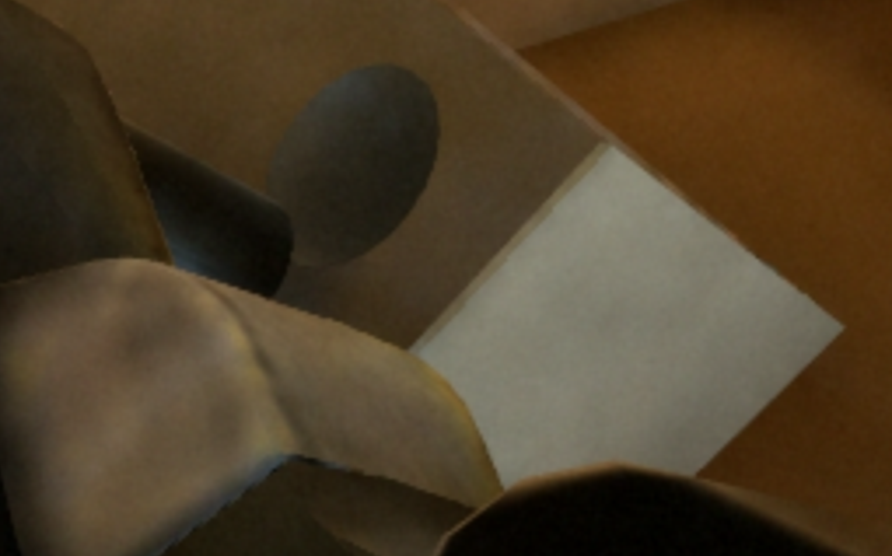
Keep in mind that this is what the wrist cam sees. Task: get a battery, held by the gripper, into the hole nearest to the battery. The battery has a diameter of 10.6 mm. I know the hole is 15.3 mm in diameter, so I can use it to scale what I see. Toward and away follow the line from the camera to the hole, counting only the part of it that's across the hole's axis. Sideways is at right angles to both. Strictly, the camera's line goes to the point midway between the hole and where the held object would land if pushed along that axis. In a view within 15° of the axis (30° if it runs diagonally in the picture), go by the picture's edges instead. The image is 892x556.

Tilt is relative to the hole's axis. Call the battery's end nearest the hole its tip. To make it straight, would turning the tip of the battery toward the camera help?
Yes
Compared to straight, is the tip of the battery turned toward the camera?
No
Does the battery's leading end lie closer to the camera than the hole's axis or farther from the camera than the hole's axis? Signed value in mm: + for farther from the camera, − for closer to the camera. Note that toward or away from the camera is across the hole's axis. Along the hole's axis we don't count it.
1
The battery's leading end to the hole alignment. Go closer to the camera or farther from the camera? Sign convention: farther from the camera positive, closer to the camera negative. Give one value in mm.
-1
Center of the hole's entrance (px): (347, 164)
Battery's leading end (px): (238, 266)
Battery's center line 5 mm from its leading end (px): (191, 242)
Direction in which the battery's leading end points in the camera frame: [0.71, 0.34, 0.62]
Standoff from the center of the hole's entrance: 2 mm
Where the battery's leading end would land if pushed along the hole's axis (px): (260, 278)
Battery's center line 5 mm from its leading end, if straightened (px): (189, 239)
